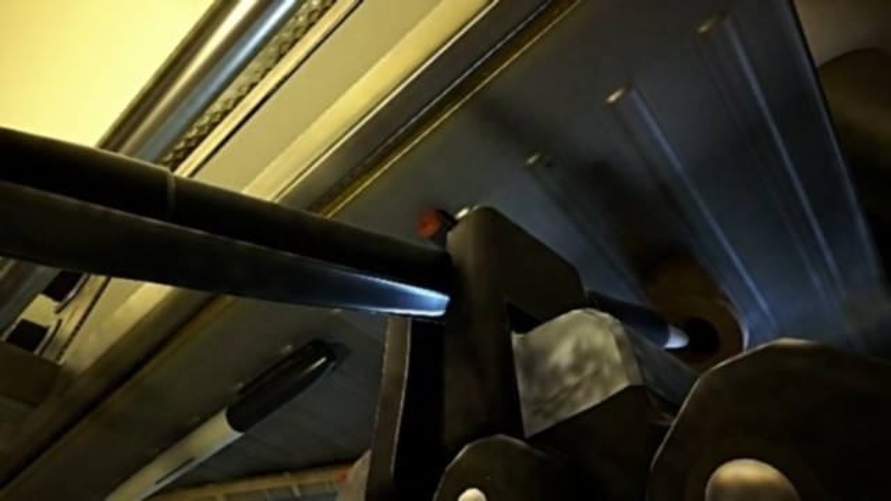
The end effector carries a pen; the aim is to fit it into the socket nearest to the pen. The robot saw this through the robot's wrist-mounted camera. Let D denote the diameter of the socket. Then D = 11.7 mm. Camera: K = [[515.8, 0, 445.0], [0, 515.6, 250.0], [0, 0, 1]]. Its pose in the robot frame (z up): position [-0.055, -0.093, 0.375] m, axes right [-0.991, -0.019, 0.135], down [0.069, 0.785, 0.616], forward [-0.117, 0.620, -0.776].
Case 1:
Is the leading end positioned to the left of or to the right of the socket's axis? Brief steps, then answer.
Leading end at [683, 339], socket at [693, 339]
Gap along the axis ≈ 4.5 mm
Pushed straight in, it lands at [685, 338]
Its miss has a component of 7.6 px left
Scale that way ≈ 4.36 px/mm
Offset = 7.6 / 4.36 = 1.7 mm
Final answer: Left

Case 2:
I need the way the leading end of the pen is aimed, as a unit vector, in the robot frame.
[-0.77, 0.56, -0.30]

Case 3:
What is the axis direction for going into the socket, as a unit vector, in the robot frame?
[-0.61, 0.59, -0.53]

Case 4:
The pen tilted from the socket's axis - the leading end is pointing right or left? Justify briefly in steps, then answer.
Leading end at [683, 339]
50 mm back along its center line: [571, 315]
If it were straight, that would be at [642, 357]
The difference has a component of 72.5 px left
At about 5.91 px/mm, that's 72.5 / 5.91 = 12.3 mm
Its tail end leans asin(12.3 / 50) = 14° that way, so its leading end points right
Final answer: Right

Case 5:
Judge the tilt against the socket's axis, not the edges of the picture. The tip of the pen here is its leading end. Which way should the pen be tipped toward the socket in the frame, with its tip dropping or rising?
rising

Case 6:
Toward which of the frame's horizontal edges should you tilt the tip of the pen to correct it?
Toward the top edge
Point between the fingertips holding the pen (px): [481, 272]
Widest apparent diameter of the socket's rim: 52 px
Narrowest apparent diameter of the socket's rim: 46 px
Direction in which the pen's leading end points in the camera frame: [0.71, 0.20, 0.67]
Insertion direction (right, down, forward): [0.52, 0.09, 0.85]
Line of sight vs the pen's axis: 22°
